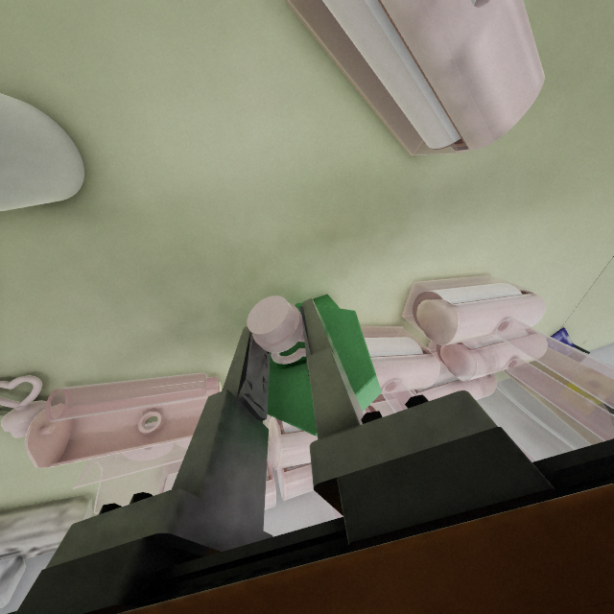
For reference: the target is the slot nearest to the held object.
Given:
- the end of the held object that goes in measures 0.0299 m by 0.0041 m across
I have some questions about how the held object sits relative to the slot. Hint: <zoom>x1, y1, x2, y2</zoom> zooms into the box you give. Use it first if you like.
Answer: <zoom>260, 290, 390, 420</zoom>
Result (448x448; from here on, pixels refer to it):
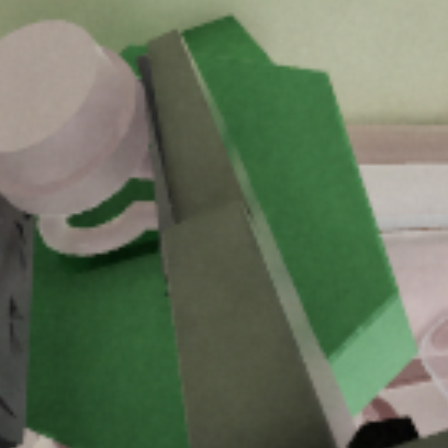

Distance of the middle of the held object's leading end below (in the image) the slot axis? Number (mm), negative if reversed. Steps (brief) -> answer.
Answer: Leading end at x=153, y=231, slot at x=153, y=228
Gap along the axis ≈ 2.6 mm
Pushed straight in, it lands at x=159, y=237
Its miss has a component of 10.0 px toward the bottom of the picture
Scale that way ≈ 6.09 px/mm
Offset = 10.0 / 6.09 = 1.6 mm
Answer: +1.6

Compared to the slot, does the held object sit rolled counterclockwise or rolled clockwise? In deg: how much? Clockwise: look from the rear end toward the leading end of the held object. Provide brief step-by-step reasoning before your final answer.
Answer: Across its leading end, its midline runs from x=82, y=252 to x=228, y=208
Matched to the slot, that would run from x=82, y=252 to x=228, y=209
So it's rolled about 0°
Answer: 0°

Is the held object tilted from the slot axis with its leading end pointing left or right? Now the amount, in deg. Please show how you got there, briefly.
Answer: Leading end at x=153, y=231
30 mm back along its center line: x=62, y=126
If it were straight, that would be at x=68, y=139
The difference has a component of 8.0 px left
At about 7.5 px/mm, that's 8.0 / 7.5 = 1.1 mm
Its rear end leans asin(1.1 / 30) = 2° that way, so its leading end points right
Answer: 2° right

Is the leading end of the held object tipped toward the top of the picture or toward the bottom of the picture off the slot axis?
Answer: down

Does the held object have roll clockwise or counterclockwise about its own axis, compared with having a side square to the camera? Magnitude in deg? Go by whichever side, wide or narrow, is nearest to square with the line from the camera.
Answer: 30° clockwise

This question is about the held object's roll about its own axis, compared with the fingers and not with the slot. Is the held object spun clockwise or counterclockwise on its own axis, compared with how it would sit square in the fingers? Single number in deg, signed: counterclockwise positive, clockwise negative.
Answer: -6
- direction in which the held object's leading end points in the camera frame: [0.37, 0.59, 0.71]
